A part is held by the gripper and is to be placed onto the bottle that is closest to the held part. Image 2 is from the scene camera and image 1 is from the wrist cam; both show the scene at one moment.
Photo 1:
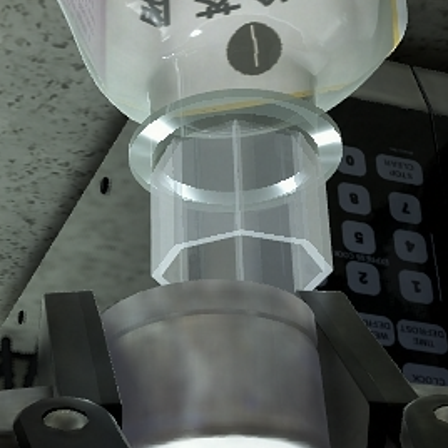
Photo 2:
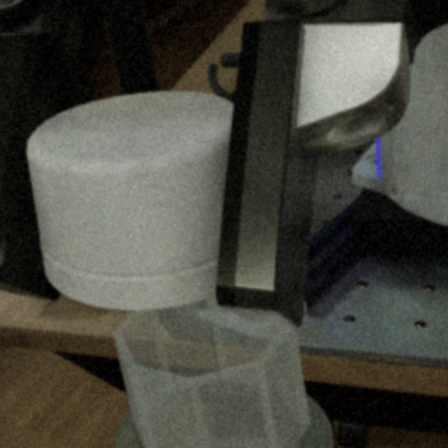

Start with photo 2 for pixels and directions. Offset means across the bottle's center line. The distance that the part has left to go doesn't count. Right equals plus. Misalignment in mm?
-5.1 mm

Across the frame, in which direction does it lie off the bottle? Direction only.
left

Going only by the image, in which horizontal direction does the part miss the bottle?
Leftward

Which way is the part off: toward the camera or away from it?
Away from the camera, 4.8 mm.

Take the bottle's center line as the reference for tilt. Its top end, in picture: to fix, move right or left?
left

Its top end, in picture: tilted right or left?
right

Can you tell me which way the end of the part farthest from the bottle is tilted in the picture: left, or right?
Right
